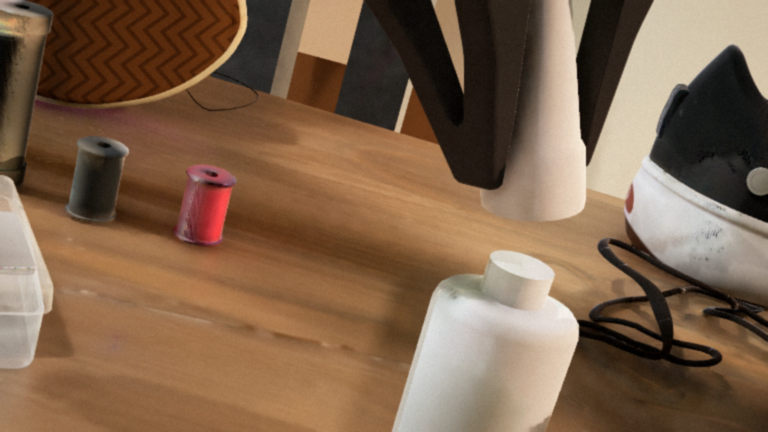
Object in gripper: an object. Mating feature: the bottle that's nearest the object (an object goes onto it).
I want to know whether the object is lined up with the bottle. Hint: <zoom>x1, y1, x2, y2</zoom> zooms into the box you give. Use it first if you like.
<zoom>300, 0, 720, 420</zoom>
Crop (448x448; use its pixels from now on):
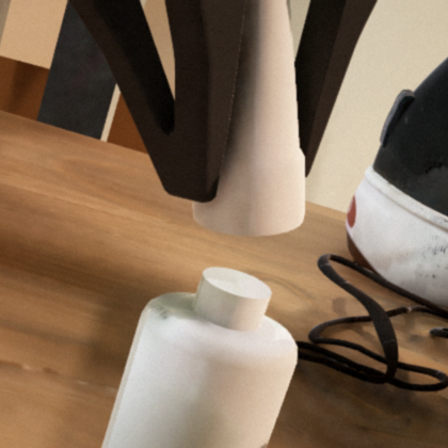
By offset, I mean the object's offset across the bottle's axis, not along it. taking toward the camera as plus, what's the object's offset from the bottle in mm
-2 mm
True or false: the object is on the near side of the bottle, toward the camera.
False
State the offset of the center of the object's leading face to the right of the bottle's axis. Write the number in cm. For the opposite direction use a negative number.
-0.2
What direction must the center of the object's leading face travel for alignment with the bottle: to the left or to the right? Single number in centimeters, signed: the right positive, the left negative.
+0.2
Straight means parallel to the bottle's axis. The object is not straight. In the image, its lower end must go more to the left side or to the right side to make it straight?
left
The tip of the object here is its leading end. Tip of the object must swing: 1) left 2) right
1
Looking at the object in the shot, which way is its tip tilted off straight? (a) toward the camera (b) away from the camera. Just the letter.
b
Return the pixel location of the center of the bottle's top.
[236, 282]
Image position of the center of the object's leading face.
[247, 217]
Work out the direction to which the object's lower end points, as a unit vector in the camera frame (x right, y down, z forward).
[0.00, 0.94, 0.34]
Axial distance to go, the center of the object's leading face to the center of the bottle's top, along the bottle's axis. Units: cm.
1.4 cm
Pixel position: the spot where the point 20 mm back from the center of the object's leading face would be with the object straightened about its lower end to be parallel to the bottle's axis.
[276, 131]
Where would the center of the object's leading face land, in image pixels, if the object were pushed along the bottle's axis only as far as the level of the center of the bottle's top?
[228, 277]
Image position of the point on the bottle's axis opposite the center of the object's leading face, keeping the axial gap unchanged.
[256, 222]
